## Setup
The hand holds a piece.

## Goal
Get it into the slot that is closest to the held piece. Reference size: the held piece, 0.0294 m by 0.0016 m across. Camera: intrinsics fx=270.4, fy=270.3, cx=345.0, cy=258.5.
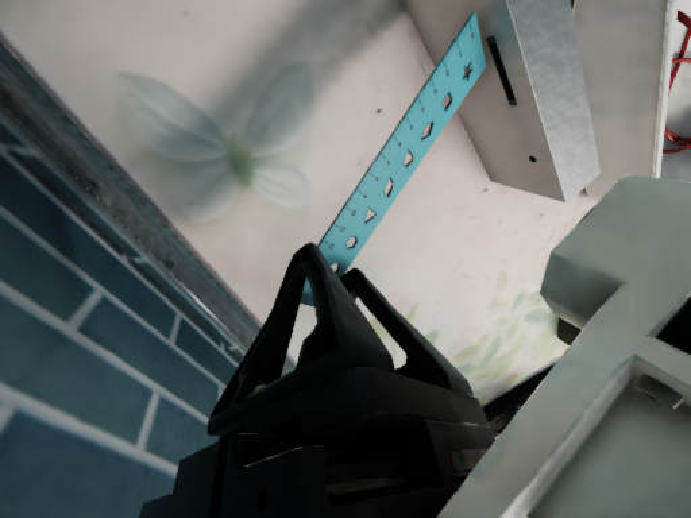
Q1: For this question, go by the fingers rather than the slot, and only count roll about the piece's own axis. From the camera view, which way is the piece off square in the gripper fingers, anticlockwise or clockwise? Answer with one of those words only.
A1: clockwise
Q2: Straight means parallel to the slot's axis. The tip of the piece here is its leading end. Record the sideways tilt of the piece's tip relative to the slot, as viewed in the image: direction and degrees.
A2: Left, 10.8°
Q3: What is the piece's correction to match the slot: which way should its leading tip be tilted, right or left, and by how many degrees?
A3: Right, 10.8 degrees
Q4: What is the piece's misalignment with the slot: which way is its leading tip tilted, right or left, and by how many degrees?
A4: Left, 10.8 degrees
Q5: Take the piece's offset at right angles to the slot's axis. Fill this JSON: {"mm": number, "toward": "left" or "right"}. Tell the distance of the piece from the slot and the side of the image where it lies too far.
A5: {"mm": 19.7, "toward": "left"}
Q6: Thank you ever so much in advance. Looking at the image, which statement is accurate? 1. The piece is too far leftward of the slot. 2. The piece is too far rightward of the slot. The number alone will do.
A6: 1
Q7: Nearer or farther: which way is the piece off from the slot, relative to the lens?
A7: Nearer
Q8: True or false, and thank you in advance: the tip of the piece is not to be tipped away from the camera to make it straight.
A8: True
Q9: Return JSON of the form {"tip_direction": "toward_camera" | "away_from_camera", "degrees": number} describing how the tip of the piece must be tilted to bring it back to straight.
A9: {"tip_direction": "toward_camera", "degrees": 3.7}
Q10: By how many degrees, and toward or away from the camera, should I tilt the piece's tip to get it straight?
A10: 3.7 degrees, toward the camera.
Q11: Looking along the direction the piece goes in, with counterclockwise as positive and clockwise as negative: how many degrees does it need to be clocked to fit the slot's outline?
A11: 18.8°
